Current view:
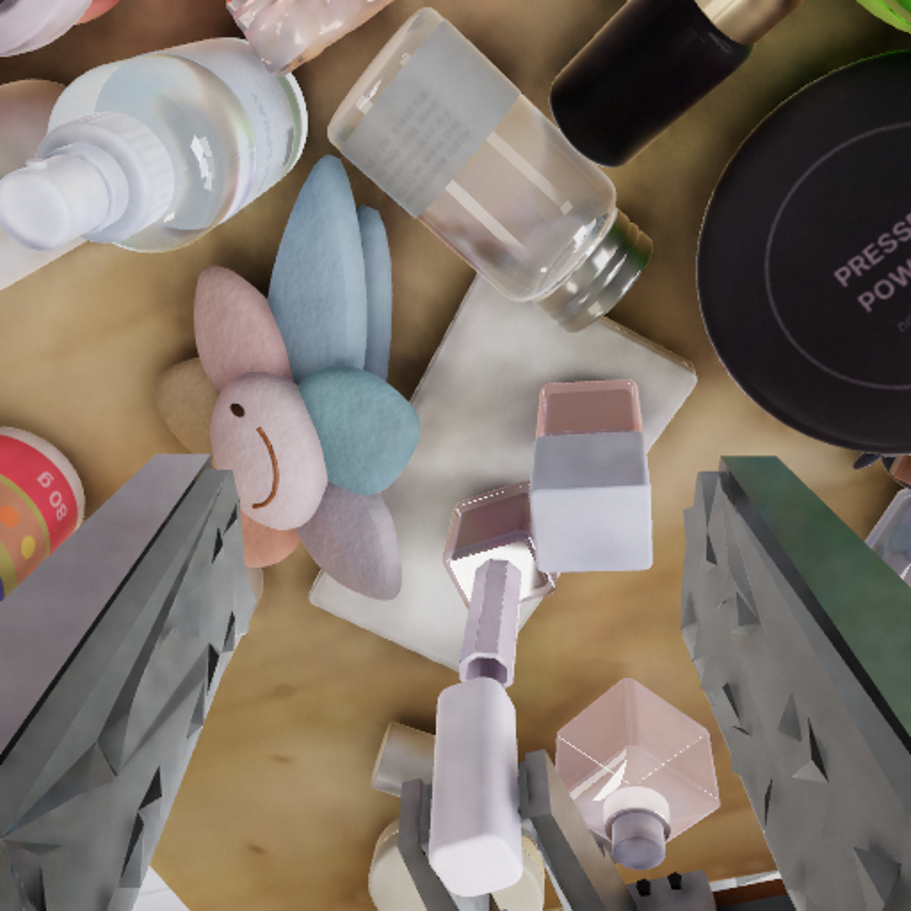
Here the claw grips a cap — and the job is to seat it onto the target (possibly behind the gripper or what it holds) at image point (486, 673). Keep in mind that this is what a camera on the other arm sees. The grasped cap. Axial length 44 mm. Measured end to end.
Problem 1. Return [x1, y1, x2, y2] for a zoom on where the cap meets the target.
[260, 551, 620, 911]
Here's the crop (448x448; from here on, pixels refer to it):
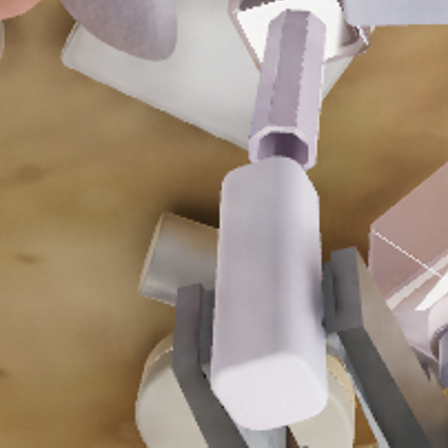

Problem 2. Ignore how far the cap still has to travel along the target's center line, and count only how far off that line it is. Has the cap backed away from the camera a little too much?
No

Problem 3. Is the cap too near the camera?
Yes

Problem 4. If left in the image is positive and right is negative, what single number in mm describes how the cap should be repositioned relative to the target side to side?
-1 mm

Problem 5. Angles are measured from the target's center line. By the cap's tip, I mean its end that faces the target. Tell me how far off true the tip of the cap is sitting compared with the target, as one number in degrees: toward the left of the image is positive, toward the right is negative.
6°
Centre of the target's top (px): (282, 152)
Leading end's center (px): (270, 191)
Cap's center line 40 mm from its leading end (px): (269, 376)
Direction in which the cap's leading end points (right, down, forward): [0.02, -0.47, 0.88]
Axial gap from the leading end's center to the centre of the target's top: 0.015 m
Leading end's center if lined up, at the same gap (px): (274, 208)
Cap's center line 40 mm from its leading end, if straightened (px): (243, 376)
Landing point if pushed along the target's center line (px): (278, 136)
